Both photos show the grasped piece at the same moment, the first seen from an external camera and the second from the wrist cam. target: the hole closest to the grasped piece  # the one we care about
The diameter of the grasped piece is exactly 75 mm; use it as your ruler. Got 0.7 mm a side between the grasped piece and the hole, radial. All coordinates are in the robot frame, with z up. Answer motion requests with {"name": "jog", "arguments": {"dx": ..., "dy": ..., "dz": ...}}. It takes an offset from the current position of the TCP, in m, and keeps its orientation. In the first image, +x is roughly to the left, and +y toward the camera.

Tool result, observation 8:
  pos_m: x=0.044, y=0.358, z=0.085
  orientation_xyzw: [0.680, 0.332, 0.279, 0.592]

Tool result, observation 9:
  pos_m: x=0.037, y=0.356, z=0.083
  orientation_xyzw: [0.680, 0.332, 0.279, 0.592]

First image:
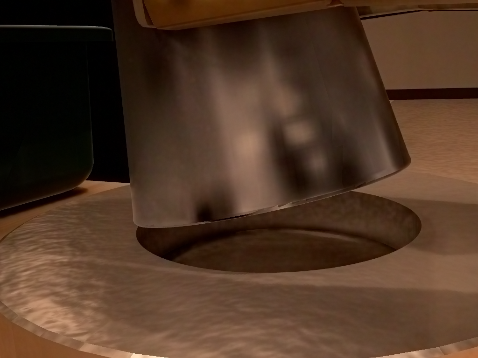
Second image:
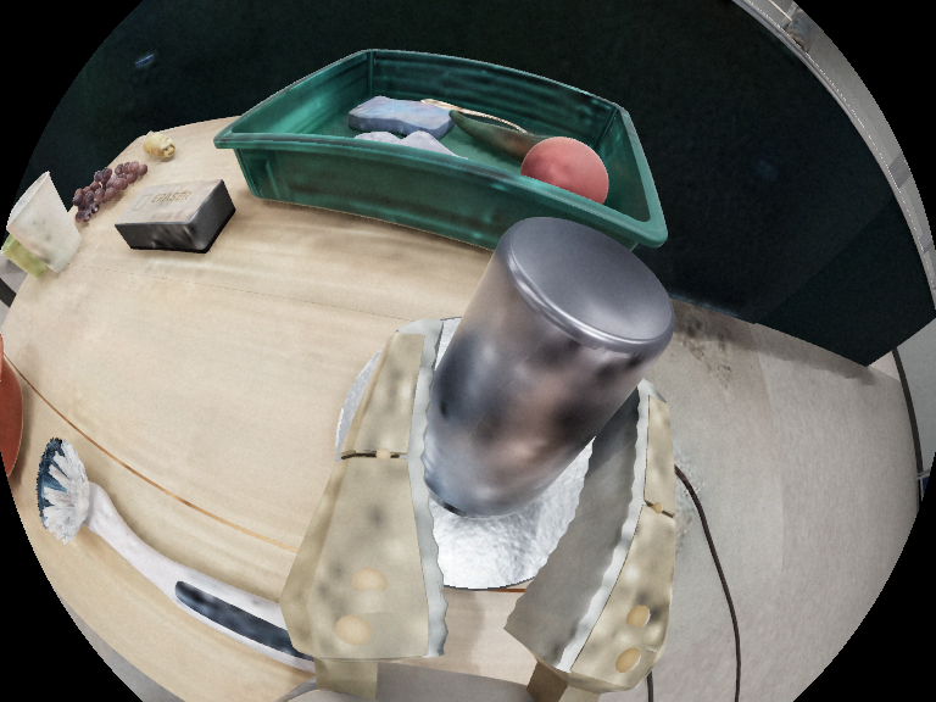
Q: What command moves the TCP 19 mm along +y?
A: {"name": "jog", "arguments": {"dx": 0.000, "dy": 0.019, "dz": 0.000}}
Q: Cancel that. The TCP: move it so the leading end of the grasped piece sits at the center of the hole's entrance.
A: {"name": "jog", "arguments": {"dx": -0.001, "dy": 0.000, "dz": -0.008}}
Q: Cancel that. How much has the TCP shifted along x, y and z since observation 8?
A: x=-0.007, y=-0.002, z=-0.002
